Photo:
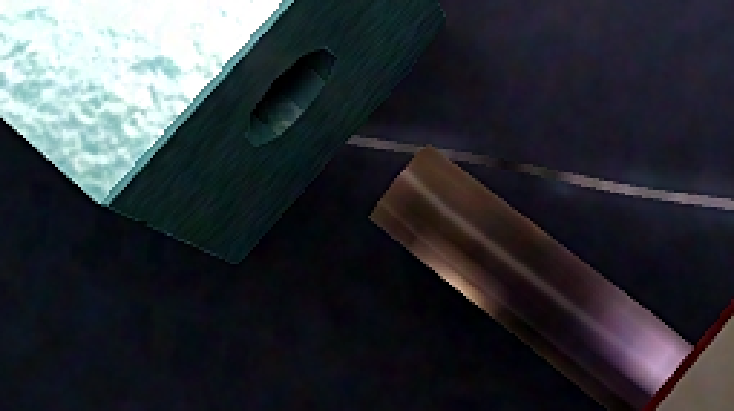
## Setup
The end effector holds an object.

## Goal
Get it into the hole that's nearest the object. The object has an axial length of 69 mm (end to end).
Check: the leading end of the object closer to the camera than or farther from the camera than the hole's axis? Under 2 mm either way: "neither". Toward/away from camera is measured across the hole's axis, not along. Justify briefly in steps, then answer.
Leading end at (399, 182), hole at (291, 97)
Gap along the axis ≈ 13.9 mm
Pushed straight in, it lands at (305, 102)
Its miss has a component of 14.8 px farther from the camera
Scale that way ≈ 3.24 px/mm
Offset = 14.8 / 3.24 = 4.6 mm
Answer: Farther

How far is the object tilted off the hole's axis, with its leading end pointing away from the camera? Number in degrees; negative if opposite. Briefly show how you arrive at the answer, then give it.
If it were straight, the object would be seen about 75° from end-on
It's seen about 84° from end-on
Its rear end leans 84 - 75 = 9° farther from the camera, so its leading end points closer to the camera
Answer: -9

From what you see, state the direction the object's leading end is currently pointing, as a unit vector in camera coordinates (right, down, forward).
[-0.79, -0.62, 0.01]

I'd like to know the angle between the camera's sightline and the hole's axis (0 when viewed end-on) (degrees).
70 degrees

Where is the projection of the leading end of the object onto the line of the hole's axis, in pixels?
(387, 178)
